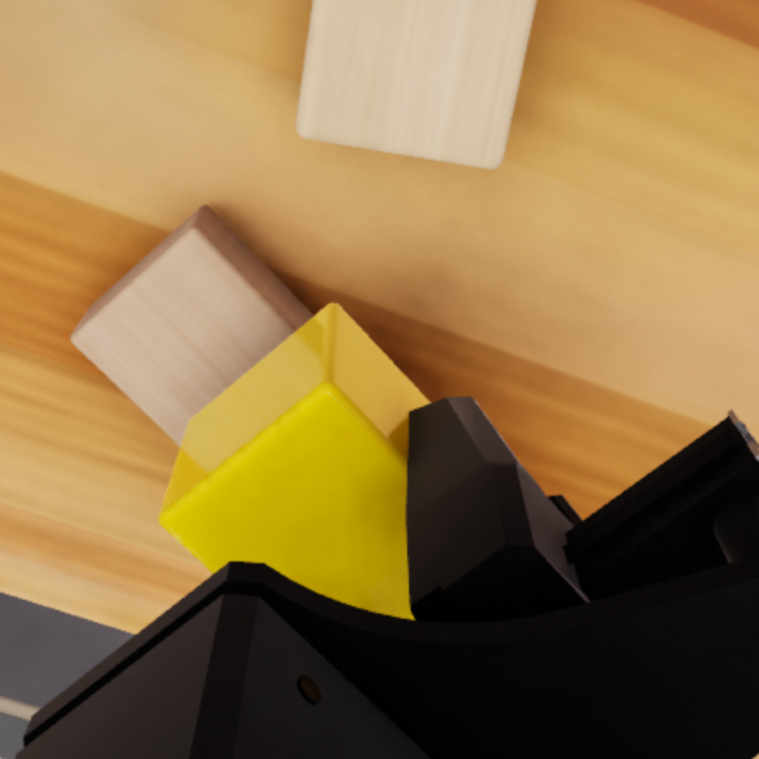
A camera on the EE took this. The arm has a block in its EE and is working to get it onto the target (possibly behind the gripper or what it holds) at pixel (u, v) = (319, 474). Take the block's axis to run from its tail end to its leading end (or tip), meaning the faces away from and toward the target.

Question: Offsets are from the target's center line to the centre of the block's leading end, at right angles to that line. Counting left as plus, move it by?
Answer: 12.4 mm
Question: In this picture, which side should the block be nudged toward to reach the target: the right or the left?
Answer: It should be nudged toward the left.
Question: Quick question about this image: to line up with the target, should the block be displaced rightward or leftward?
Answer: It should be displaced leftward.
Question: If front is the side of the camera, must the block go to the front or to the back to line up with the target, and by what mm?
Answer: To the back, 4.3 mm.
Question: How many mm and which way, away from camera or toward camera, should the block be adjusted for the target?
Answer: 4.3 mm away from the camera.
